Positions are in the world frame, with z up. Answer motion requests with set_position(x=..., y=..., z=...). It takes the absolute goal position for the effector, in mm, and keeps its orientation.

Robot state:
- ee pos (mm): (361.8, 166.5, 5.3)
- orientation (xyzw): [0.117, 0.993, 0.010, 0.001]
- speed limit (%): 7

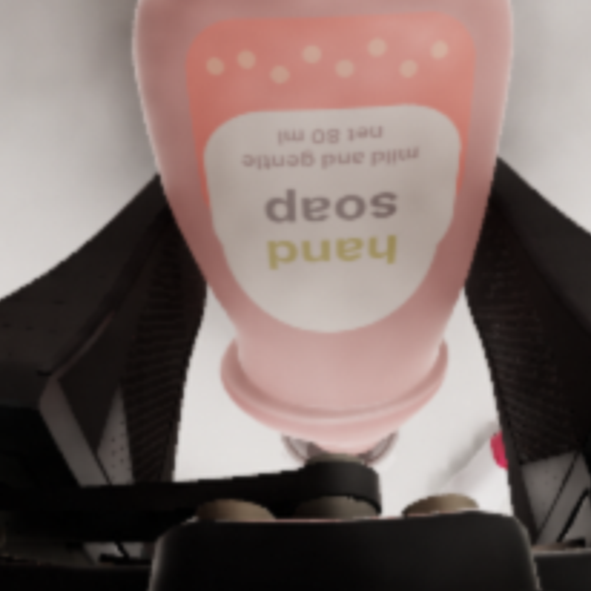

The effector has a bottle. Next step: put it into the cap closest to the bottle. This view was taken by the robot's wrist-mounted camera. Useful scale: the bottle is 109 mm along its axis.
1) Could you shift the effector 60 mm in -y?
set_position(x=361.8, y=106.5, z=5.3)
